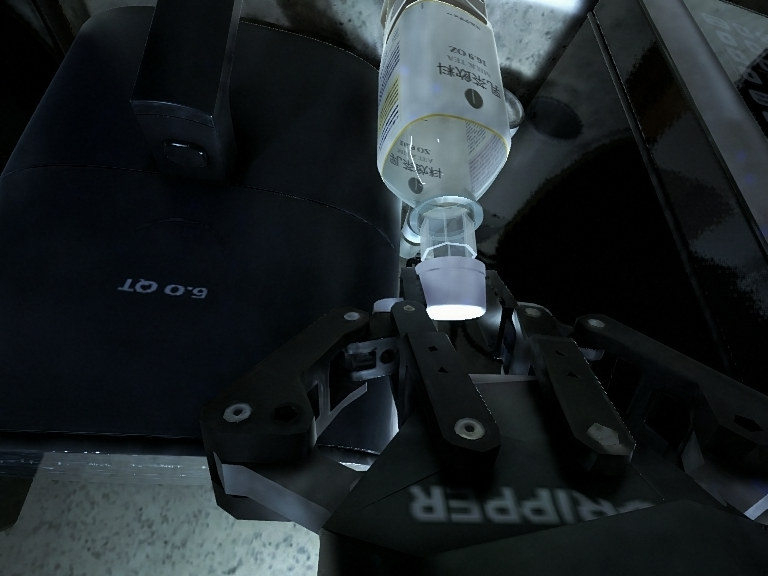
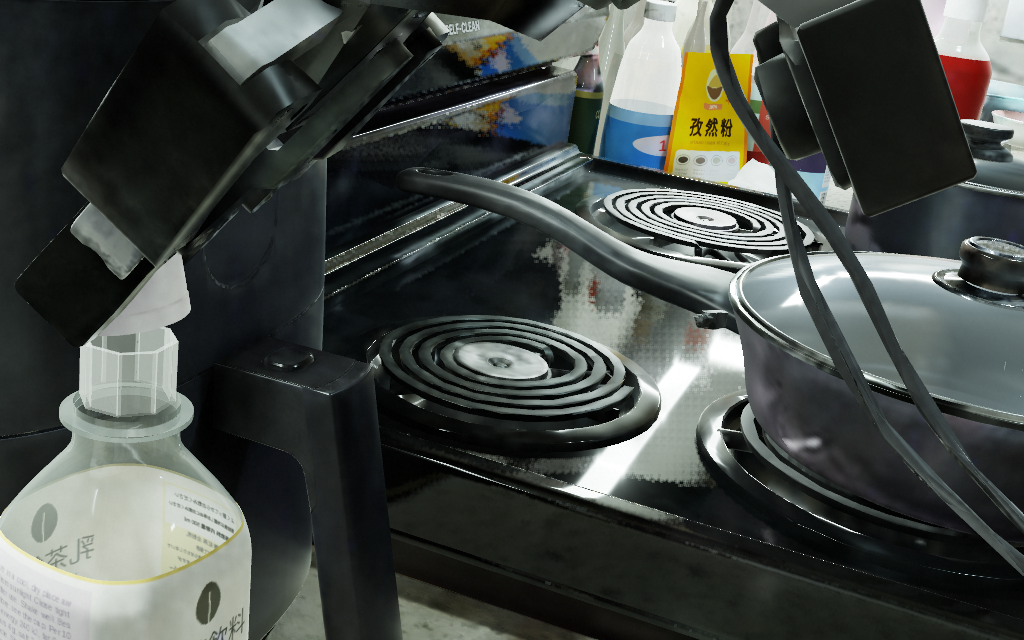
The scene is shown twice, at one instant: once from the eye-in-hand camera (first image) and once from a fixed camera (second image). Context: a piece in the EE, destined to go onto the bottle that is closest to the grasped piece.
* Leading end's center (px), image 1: [449, 268]
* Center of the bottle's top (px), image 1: [448, 257]
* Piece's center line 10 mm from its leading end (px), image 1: [450, 290]
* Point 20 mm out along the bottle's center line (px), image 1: [451, 299]
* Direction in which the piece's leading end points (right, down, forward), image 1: [0.02, -0.96, 0.27]
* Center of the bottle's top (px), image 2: [129, 337]
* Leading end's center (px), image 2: [131, 317]
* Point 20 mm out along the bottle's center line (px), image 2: [131, 261]
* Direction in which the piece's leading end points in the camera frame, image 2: [0.06, 0.95, 0.31]
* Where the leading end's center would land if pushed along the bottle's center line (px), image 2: [130, 337]
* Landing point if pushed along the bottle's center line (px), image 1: [448, 257]
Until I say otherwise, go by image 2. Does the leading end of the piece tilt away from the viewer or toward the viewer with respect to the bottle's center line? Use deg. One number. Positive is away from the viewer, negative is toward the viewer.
-5
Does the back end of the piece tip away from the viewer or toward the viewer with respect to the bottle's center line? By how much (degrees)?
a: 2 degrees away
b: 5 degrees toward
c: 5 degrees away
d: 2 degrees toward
c
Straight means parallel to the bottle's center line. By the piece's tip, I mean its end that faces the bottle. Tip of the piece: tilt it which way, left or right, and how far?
10° to the left
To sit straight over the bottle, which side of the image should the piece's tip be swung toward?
Left
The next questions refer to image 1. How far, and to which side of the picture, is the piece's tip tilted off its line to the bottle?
2° to the right
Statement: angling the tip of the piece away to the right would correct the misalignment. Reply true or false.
false
